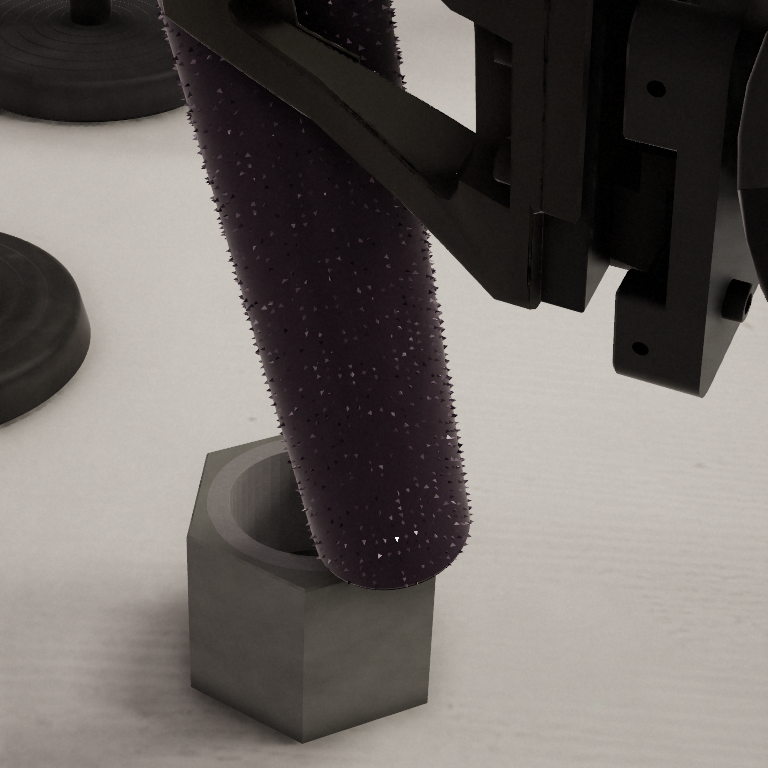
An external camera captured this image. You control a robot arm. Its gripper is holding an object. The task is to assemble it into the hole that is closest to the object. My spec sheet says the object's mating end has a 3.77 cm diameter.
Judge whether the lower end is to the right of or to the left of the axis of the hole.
Right
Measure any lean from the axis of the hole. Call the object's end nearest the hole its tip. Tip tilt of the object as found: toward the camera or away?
As found, the tip is tilted 10° away from the camera.
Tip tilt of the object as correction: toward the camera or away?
As correction, the tip should be tilted 10° toward the camera.
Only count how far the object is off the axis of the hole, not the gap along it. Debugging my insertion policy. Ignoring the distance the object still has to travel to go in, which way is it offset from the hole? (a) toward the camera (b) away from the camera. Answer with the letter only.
a
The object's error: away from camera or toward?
Toward the camera.
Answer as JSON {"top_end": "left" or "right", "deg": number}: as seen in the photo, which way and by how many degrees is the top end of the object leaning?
{"top_end": "left", "deg": 11}
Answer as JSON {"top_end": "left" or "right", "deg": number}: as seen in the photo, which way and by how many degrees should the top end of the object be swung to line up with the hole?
{"top_end": "right", "deg": 11}
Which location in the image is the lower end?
x=393, y=532
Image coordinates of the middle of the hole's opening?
x=318, y=500
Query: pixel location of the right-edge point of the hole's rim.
x=407, y=503
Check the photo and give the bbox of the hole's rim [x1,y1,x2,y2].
[229, 448, 406, 555]
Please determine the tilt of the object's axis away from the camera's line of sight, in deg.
43
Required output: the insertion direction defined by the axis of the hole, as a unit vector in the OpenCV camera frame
[-0.04, 0.83, 0.55]
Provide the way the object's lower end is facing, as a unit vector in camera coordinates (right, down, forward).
[0.15, 0.72, 0.68]
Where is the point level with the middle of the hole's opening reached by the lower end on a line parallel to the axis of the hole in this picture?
x=391, y=560
